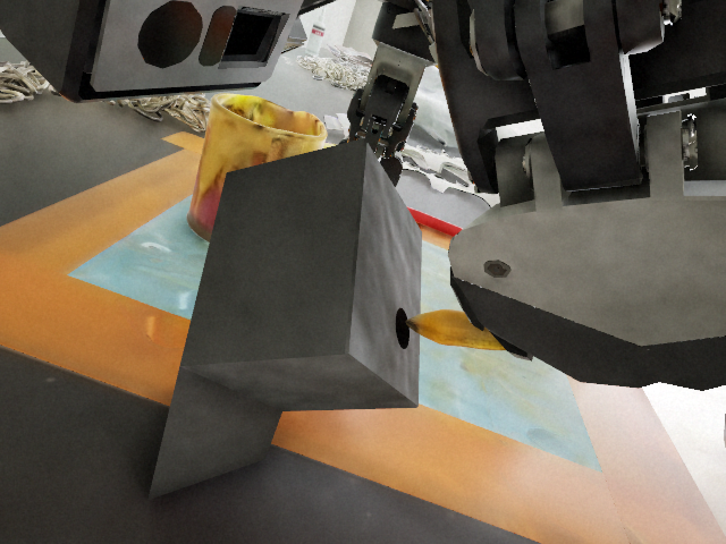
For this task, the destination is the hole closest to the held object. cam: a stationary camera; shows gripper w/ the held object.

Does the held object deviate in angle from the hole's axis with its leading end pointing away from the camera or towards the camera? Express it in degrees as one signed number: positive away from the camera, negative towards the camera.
7

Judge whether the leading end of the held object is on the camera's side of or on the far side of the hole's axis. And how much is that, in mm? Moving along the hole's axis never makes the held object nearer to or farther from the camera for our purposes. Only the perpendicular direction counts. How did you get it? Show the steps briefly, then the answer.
Leading end at (405, 321), hole at (402, 328)
Gap along the axis ≈ 0.8 mm
Pushed straight in, it lands at (402, 322)
Its miss has a component of 0.2 px away from the camera
Scale that way ≈ 1.19 px/mm
Offset = 0.2 / 1.19 = 0.2 mm
=> 0.2 mm to the far side

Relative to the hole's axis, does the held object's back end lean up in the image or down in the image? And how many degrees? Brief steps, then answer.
Leading end at (405, 321)
20 mm back along its center line: (475, 331)
If it were straight, that would be at (477, 315)
The difference has a component of 16.0 px down in the image
At about 3.89 px/mm, that's 16.0 / 3.89 = 4.1 mm
Its back end leans asin(4.1 / 20) = 12° that way, so its leading end points up in the image
=> 12 deg down
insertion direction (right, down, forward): [-0.91, 0.13, 0.39]
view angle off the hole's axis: 71 deg
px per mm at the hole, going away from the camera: 1.2
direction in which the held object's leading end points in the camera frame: [-0.86, -0.07, 0.50]
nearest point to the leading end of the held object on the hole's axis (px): (405, 328)
